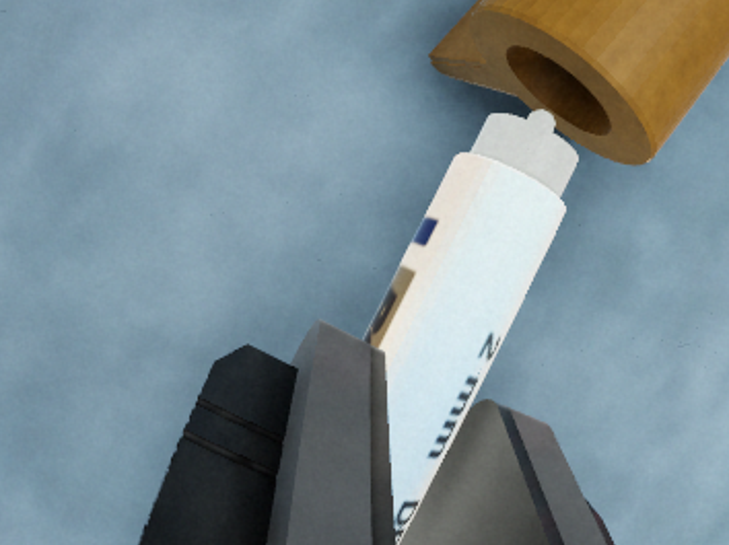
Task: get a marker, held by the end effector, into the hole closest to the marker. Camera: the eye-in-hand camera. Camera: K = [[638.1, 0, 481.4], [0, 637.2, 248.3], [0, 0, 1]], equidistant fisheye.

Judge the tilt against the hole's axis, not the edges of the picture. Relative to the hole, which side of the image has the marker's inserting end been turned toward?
Left
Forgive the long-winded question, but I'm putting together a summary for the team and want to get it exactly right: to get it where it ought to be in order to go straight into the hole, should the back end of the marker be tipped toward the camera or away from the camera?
Away
